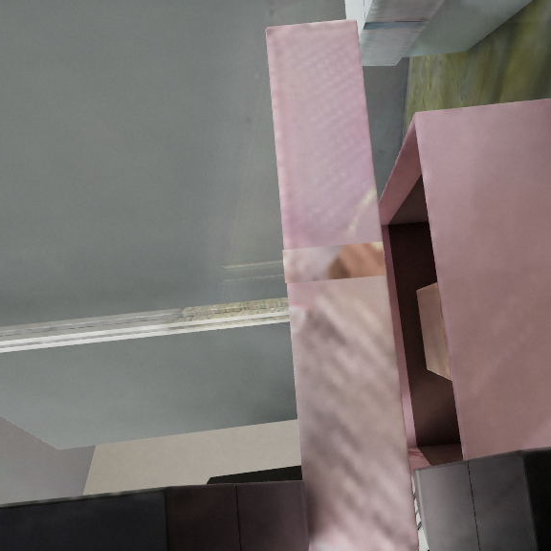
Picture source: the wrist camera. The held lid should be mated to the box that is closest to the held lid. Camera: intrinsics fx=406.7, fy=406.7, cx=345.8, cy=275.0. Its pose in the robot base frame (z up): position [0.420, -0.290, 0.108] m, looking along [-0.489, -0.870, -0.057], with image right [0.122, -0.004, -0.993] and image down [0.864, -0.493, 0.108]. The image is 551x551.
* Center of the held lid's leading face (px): [373, 286]
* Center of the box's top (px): [402, 336]
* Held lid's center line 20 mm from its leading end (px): [331, 290]
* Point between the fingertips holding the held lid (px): [366, 489]
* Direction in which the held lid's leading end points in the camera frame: [0.99, -0.11, -0.01]
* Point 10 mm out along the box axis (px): [381, 339]
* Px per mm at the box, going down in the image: 2.2
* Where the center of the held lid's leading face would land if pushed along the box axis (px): [396, 284]
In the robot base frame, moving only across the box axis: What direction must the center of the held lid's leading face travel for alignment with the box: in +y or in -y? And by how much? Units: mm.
12 mm -y
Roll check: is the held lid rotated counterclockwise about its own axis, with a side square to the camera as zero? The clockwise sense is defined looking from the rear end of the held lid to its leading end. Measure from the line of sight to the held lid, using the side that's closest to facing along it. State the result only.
Yes
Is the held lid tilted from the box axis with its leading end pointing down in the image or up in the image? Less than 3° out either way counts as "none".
none
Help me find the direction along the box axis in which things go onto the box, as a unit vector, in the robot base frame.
[0.00, 0.00, -1.00]
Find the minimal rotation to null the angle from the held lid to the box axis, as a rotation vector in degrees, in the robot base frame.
[-3, 2, 0]
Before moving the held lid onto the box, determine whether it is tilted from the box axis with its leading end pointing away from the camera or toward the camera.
Toward
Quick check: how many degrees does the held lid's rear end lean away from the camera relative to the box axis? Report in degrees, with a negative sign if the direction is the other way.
4
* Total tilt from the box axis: 4°
